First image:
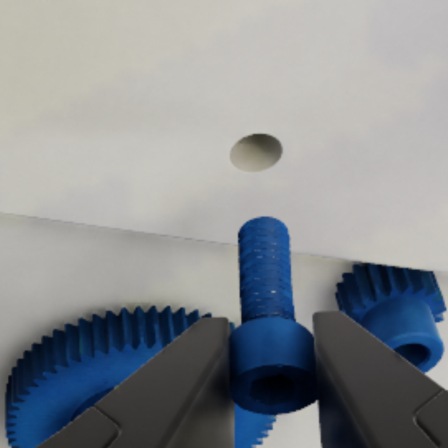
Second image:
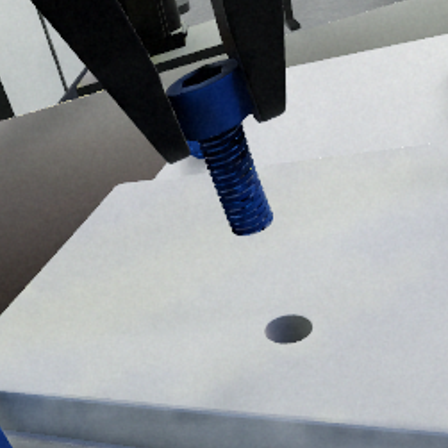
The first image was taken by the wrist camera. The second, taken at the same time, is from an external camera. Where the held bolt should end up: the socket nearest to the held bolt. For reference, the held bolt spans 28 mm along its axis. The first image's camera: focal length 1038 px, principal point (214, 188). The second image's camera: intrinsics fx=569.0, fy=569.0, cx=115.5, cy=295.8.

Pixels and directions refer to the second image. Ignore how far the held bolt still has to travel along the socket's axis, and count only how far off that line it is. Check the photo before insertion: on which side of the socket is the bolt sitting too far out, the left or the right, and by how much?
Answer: The left, 3 mm
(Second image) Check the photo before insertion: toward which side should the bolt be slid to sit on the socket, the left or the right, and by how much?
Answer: The right, 3 mm
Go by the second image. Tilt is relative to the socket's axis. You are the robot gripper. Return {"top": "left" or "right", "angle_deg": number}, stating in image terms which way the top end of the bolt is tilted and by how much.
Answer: {"top": "left", "angle_deg": 7}
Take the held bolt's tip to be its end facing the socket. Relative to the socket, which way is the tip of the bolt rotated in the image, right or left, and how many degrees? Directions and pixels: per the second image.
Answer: Right, 7 degrees
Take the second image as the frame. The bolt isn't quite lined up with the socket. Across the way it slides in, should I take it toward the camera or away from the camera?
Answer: toward
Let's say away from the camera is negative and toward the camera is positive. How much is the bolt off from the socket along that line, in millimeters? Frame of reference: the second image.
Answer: -4 mm
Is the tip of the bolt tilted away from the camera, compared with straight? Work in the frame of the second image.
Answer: Yes
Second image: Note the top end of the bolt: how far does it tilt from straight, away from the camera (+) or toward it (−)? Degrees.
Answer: -2°
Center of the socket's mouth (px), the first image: (256, 153)
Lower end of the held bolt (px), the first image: (263, 233)
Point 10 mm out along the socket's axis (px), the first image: (266, 195)
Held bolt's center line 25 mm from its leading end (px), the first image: (272, 373)
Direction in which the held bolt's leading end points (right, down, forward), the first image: [-0.02, -0.72, 0.69]
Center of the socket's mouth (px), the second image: (287, 328)
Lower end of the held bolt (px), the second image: (252, 225)
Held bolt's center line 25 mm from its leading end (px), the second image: (206, 94)
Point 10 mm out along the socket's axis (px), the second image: (279, 286)
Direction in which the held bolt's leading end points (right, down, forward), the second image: [0.41, 0.77, 0.49]
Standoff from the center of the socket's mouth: 22 mm
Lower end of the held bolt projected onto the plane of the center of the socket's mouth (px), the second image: (272, 319)
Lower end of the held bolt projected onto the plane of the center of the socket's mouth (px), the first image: (242, 139)
